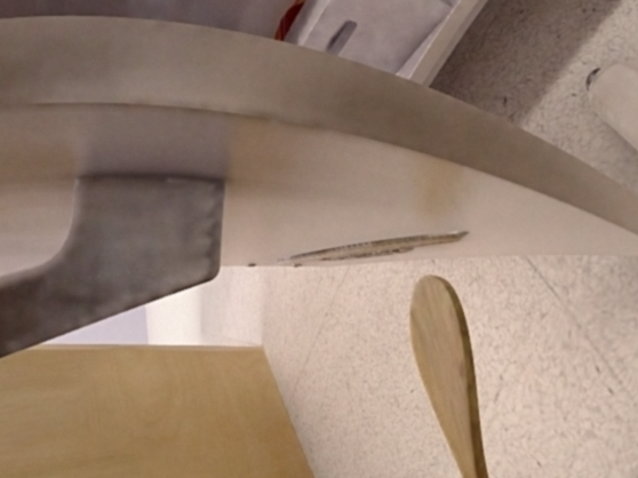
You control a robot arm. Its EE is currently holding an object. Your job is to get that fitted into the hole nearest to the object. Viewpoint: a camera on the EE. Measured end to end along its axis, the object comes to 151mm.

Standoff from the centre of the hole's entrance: 147.8 mm
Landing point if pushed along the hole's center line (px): [351, 61]
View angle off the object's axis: 46.4 degrees
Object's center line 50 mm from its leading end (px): [455, 392]
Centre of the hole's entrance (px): [336, 42]
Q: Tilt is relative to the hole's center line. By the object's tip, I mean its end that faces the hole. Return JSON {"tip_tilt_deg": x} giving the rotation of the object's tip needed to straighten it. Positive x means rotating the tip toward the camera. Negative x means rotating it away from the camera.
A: {"tip_tilt_deg": 20.8}
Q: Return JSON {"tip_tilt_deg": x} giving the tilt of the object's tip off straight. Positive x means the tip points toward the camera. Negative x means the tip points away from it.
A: {"tip_tilt_deg": -20.8}
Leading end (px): [422, 284]
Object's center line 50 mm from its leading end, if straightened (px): [461, 406]
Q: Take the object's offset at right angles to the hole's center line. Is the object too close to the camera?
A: No.
